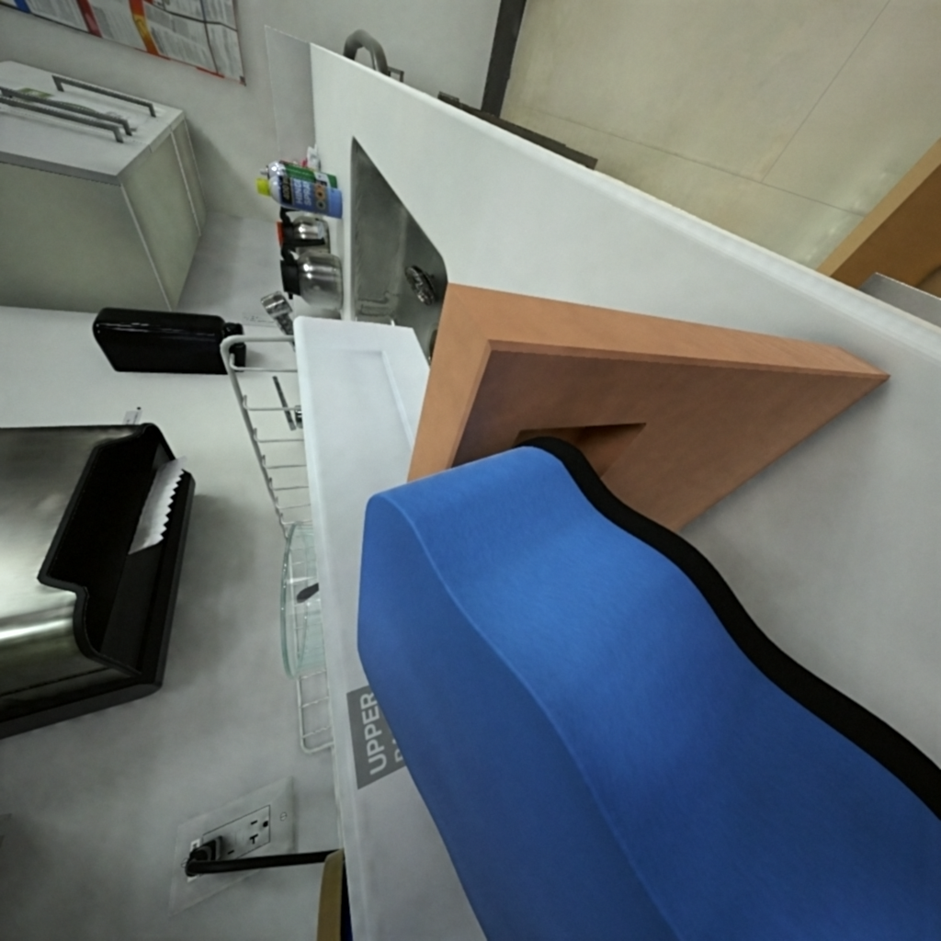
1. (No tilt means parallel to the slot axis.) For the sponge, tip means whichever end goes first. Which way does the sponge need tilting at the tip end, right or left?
Right
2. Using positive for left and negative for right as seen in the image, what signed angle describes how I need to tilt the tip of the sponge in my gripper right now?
-16°
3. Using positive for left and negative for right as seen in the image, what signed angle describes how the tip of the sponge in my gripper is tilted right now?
16°
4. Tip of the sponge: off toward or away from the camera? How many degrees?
Toward, 5°
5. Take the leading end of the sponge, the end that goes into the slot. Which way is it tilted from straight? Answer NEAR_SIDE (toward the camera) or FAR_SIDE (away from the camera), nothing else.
NEAR_SIDE
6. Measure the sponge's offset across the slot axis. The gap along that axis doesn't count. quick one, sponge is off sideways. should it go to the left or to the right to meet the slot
to the right
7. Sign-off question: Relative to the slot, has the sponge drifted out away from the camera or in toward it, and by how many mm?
In toward the camera, 18 mm
